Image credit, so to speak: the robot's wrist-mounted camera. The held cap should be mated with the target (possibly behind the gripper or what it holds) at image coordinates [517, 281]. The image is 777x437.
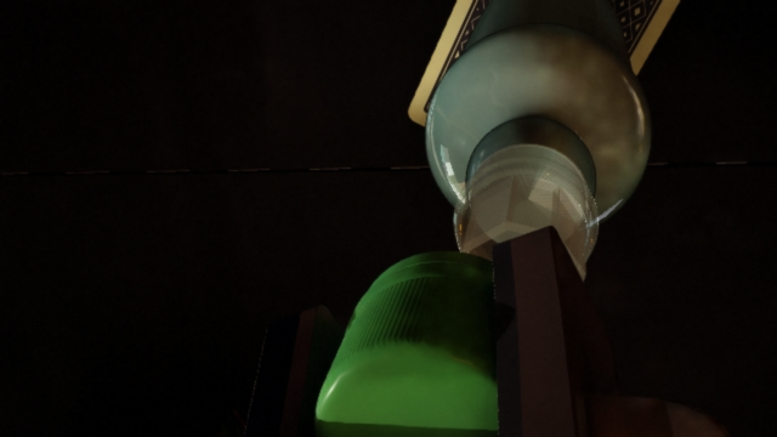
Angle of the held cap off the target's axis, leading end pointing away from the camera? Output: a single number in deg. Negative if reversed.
1

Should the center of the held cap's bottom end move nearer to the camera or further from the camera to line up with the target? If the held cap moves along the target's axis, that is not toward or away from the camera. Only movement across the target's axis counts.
further
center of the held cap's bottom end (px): (451, 335)
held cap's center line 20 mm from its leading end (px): (428, 431)
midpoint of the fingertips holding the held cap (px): (439, 321)
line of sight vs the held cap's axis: 32 degrees
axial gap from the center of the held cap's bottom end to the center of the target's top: 22.9 mm
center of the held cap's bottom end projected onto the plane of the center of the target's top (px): (470, 256)
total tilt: 1 degree
